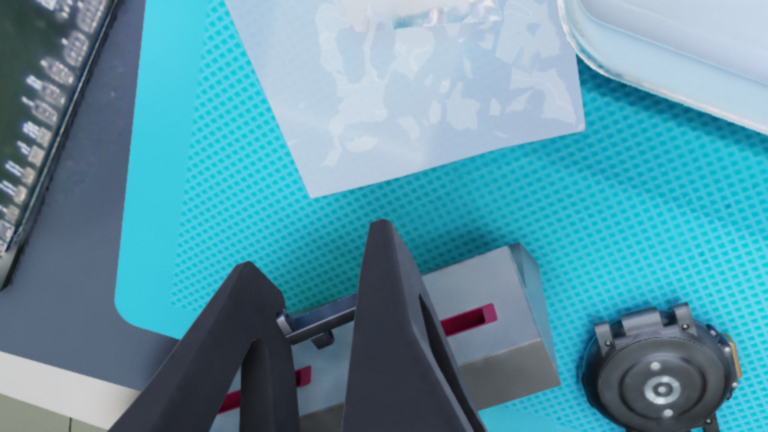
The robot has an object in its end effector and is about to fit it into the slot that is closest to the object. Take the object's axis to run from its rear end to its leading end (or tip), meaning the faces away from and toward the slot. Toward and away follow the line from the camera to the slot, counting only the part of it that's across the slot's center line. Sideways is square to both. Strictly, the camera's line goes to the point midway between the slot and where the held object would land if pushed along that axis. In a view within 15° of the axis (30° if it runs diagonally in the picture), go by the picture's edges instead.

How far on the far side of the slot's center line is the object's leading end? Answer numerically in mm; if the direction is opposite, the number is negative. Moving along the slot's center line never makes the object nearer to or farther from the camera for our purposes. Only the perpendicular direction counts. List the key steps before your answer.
Leading end at (361, 329), slot at (430, 333)
Gap along the axis ≈ 21.8 mm
Pushed straight in, it lands at (400, 386)
Its miss has a component of 28.0 px nearer to the camera
Scale that way ≈ 3.24 px/mm
Offset = 28.0 / 3.24 = 8.6 mm
So: -8.6
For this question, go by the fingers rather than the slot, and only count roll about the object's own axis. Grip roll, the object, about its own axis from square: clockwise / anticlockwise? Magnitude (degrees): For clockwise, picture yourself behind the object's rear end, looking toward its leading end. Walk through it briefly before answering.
Across its leading end, its midline runs from (320, 346) to (402, 312)
Square in the fingers, that would run from (321, 341) to (403, 317)
So it's rolled about 7° anticlockwise
So: 7 degrees anticlockwise
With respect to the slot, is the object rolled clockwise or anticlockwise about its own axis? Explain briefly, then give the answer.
Across its leading end, its midline runs from (320, 346) to (402, 312)
Matched to the slot, that would run from (320, 344) to (402, 314)
So it's rolled about 3° anticlockwise
So: anticlockwise
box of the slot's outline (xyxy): [378, 307, 485, 358]
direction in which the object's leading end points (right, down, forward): [0.41, 0.71, 0.57]
